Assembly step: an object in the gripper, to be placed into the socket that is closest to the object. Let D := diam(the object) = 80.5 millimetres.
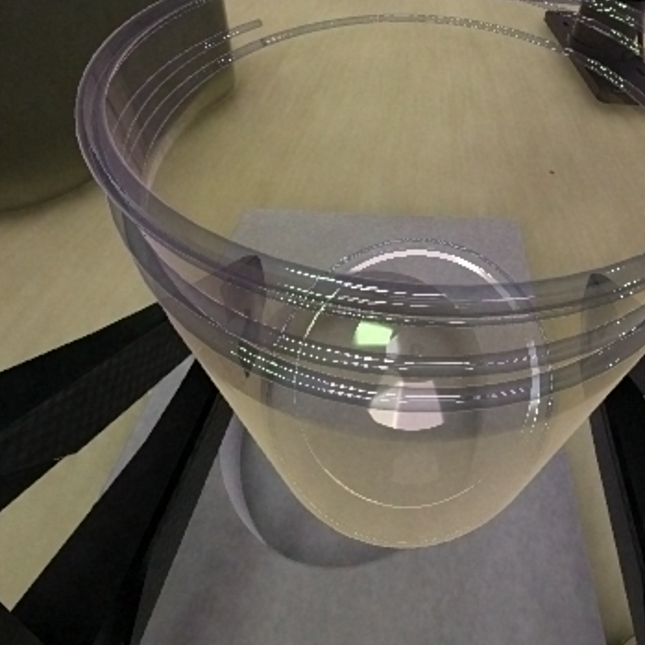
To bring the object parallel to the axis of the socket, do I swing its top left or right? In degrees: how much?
0°
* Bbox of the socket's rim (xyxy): [219, 270, 487, 567]

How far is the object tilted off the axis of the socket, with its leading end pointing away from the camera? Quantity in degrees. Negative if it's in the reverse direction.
1
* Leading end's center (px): [415, 355]
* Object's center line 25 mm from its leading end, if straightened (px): [420, 310]

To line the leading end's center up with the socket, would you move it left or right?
Left
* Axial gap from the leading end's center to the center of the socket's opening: 20.7 mm
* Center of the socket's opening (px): [362, 381]
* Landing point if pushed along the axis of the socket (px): [413, 384]

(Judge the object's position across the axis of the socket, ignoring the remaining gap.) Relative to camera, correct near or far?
Far

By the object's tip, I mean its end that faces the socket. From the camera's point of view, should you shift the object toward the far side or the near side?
The far side
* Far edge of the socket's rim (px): [367, 270]
